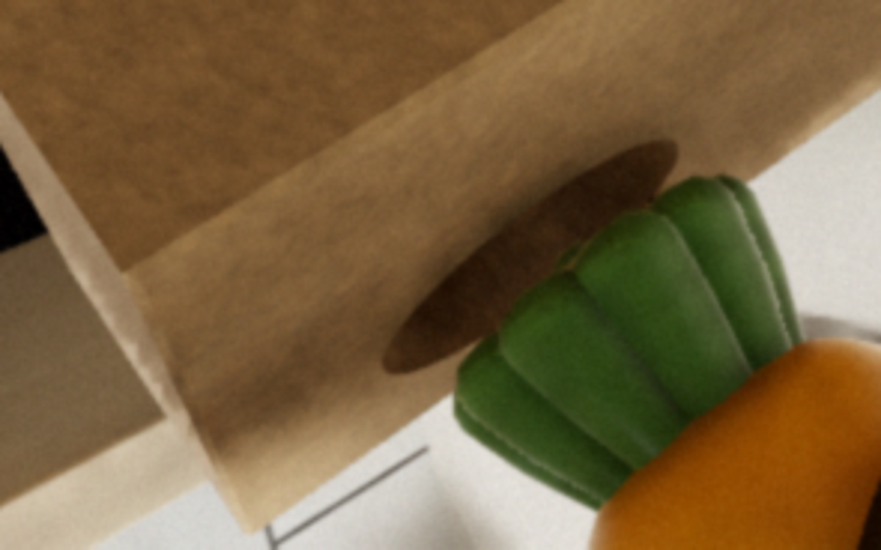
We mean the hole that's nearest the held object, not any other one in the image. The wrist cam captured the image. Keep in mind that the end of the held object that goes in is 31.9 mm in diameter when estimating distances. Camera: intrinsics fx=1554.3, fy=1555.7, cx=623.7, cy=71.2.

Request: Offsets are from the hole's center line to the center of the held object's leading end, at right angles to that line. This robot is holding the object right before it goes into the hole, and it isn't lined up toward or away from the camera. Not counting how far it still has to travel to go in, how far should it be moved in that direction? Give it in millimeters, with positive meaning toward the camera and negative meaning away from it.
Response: -6 mm
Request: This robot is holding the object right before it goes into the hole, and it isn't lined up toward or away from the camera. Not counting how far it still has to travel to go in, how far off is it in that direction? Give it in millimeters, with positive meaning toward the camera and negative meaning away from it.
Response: +6 mm
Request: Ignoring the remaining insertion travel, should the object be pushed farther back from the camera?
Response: Yes.
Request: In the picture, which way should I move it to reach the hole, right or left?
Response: left
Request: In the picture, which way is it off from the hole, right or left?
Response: right
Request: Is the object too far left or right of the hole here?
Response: right
